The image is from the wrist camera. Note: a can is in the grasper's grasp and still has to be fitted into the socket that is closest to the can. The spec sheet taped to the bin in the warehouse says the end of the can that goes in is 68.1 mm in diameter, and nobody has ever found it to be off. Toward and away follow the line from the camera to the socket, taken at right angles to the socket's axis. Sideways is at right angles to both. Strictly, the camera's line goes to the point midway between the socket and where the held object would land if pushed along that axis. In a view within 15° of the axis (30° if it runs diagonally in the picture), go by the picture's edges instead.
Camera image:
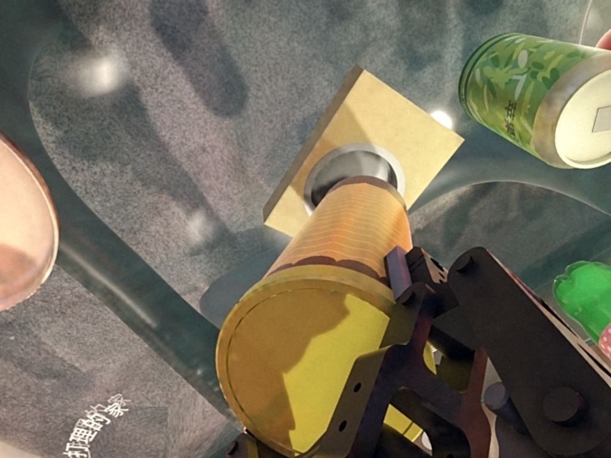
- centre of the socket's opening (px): (354,192)
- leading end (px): (362,218)
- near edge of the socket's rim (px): (336,156)
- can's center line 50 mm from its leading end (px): (357,237)
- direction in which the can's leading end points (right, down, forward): [0.20, -0.28, 0.94]
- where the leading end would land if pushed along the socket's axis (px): (356,206)
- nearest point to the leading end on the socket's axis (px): (361,204)
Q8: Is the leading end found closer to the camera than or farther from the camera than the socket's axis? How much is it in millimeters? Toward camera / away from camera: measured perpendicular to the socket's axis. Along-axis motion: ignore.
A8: farther, 12.2 mm
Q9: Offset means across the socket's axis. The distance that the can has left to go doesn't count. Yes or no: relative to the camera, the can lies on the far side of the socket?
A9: Yes
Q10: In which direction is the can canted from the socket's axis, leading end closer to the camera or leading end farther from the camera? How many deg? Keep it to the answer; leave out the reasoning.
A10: farther, 21.9°
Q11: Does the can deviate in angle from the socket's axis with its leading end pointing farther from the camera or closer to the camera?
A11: farther
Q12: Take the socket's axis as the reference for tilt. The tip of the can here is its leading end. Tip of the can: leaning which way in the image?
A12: Right
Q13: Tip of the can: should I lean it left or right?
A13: Left.
